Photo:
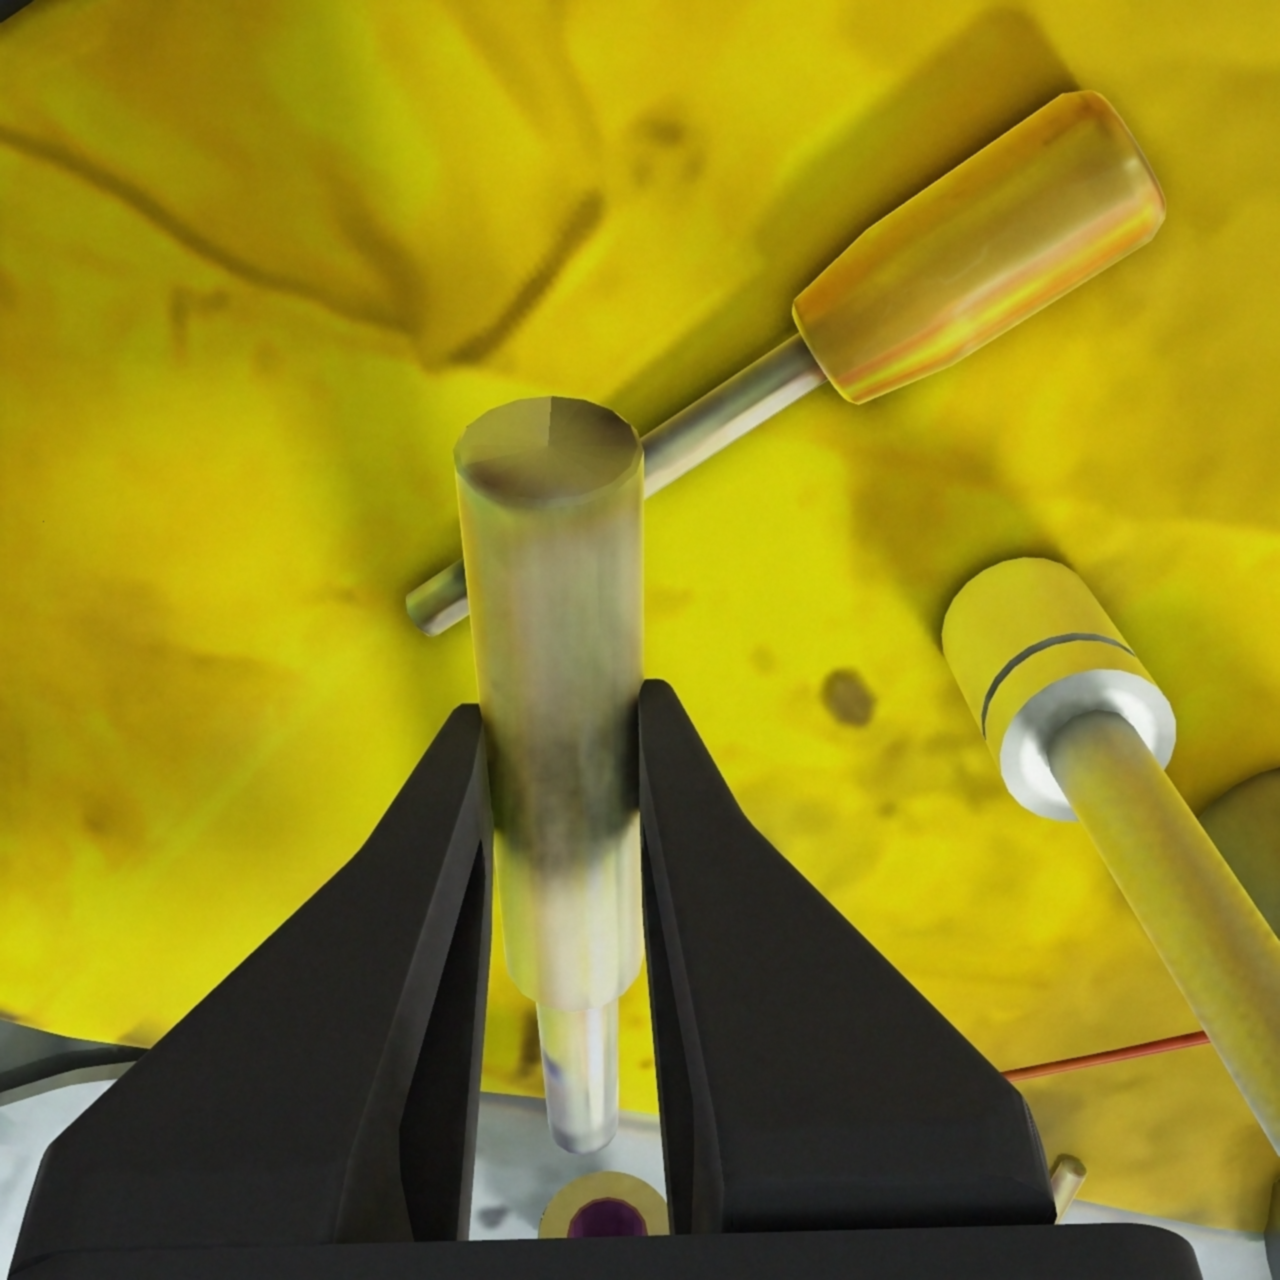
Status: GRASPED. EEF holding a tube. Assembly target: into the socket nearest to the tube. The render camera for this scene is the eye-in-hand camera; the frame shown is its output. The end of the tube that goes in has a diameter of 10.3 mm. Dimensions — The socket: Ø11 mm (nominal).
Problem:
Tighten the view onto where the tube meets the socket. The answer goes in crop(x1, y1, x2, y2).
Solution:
crop(410, 840, 850, 1280)
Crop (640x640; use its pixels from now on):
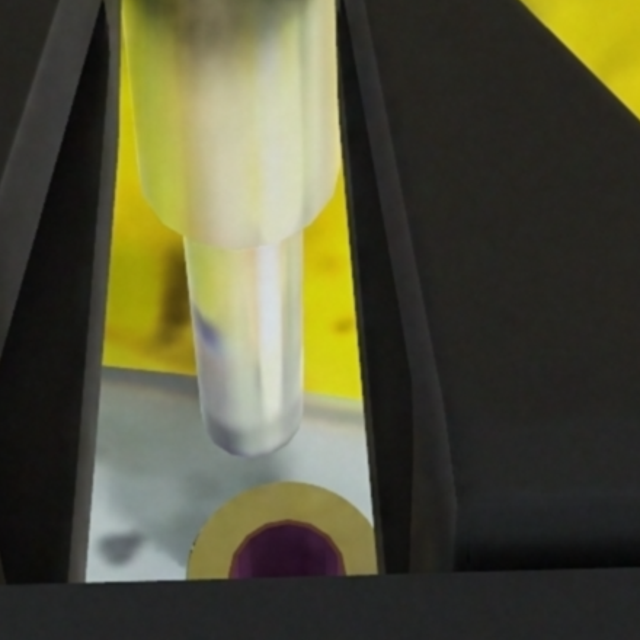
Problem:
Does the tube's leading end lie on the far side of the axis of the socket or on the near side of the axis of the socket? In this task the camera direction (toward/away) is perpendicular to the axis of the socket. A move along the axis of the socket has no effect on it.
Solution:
Far side
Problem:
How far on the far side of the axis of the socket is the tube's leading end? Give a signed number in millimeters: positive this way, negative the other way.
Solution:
6.0
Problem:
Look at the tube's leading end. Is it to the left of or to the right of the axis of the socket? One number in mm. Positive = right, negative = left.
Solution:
-3.2
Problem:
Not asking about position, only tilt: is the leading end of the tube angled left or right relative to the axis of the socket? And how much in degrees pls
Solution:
1° right
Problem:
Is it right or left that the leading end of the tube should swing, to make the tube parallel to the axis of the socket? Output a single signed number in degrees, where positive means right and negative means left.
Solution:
-1
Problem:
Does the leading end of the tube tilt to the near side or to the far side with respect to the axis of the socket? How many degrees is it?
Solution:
1° to the near side
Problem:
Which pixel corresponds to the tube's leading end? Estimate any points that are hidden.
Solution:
[252, 414]
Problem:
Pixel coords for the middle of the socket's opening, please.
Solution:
[287, 575]
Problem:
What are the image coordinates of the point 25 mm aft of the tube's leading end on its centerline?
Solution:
[245, 269]
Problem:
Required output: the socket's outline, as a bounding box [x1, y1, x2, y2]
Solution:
[234, 525, 340, 628]
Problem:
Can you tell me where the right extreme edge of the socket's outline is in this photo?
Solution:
[341, 573]
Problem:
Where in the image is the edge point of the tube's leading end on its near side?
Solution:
[253, 461]
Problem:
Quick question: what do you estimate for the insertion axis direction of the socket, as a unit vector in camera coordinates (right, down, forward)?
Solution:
[-0.01, 0.73, 0.69]
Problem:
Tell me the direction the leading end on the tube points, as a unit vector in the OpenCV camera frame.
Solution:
[0.00, 0.74, 0.67]
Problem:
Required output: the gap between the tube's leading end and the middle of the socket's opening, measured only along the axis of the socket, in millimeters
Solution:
22.3
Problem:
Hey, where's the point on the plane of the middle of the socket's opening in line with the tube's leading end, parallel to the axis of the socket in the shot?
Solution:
[255, 521]
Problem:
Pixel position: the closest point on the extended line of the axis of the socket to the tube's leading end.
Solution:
[286, 470]
